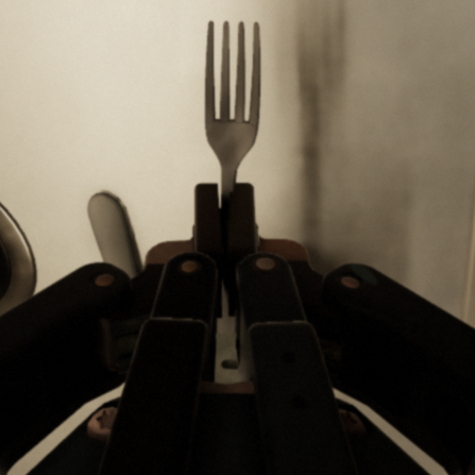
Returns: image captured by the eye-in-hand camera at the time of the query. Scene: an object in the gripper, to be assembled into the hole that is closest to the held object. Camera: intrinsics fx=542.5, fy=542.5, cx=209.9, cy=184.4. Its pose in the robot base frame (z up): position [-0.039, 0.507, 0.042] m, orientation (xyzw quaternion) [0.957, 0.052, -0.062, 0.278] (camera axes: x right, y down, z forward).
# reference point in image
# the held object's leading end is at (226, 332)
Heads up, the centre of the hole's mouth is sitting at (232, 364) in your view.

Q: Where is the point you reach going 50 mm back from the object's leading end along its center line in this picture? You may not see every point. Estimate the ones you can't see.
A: (228, 201)

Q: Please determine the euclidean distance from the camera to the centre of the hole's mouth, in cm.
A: 19.4 cm

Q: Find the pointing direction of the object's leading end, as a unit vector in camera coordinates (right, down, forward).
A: [0.00, 0.89, 0.46]

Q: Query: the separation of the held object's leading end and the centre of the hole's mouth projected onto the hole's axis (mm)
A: 12 mm

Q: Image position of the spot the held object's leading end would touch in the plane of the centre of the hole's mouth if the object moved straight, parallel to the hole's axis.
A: (231, 357)

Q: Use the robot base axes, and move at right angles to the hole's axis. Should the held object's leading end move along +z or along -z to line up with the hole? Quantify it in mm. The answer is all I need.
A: +z, 3 mm

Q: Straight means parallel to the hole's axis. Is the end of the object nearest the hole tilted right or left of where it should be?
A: left

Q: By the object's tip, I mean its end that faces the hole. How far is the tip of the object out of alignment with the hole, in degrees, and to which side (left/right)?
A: 10 degrees, left

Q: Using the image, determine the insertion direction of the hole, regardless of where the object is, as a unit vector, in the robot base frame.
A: [0.22, -0.97, 0.00]

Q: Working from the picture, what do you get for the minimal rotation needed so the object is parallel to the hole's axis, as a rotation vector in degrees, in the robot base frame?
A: [5, 1, 9]

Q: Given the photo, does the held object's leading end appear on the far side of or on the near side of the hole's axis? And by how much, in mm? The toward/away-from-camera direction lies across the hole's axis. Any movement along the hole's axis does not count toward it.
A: far side, 3 mm

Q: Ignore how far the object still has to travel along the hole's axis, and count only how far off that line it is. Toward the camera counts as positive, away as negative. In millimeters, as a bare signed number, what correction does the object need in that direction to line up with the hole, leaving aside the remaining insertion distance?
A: 3

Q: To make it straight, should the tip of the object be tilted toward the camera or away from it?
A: The tip should be tilted 2° away from the camera.
